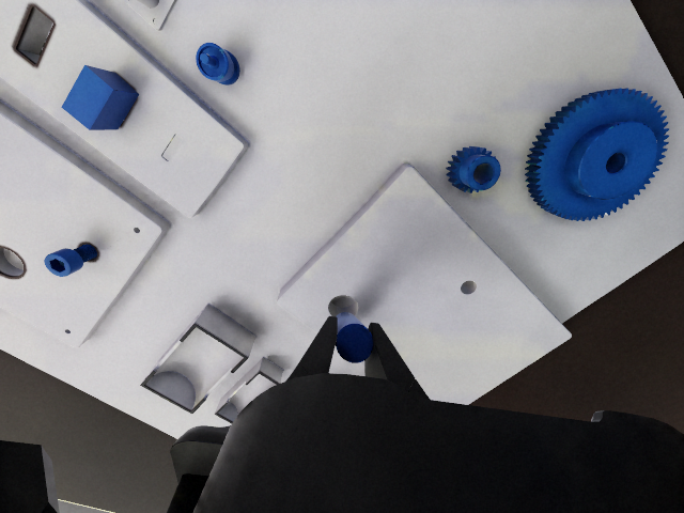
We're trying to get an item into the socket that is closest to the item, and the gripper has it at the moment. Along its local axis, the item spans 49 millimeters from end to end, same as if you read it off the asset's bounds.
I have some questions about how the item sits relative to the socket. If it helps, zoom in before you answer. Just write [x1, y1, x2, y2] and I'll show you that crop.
[240, 270, 420, 450]
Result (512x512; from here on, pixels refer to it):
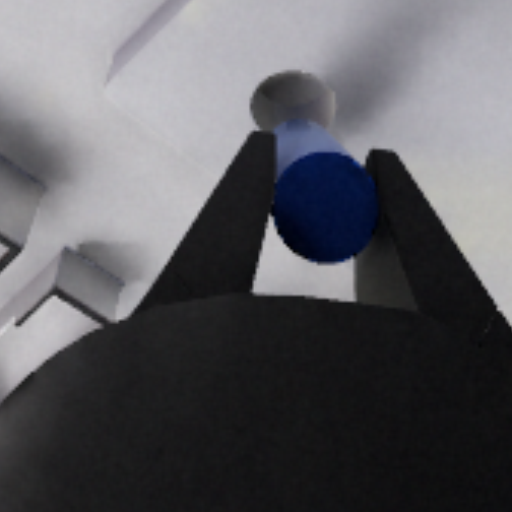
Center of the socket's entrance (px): (292, 107)
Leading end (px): (299, 159)
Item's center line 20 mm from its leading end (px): (308, 175)
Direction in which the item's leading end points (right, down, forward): [-0.07, 0.09, 0.99]
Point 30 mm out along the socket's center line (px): (294, 203)
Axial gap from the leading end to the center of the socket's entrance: 8.9 mm
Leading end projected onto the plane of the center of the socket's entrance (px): (299, 133)
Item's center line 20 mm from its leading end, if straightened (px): (301, 228)

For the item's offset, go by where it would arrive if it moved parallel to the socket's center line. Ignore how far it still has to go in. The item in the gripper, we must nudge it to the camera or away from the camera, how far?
To the camera, 6.4 mm.

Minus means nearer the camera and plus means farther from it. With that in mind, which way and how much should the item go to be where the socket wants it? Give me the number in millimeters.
-6.4 mm

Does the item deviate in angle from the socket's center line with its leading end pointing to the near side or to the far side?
Far side

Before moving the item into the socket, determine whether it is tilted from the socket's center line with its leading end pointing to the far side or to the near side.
Far side

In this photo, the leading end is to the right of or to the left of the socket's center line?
Right

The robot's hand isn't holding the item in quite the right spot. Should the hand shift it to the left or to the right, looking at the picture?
It should shift it to the left.

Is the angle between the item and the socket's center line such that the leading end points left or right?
Left
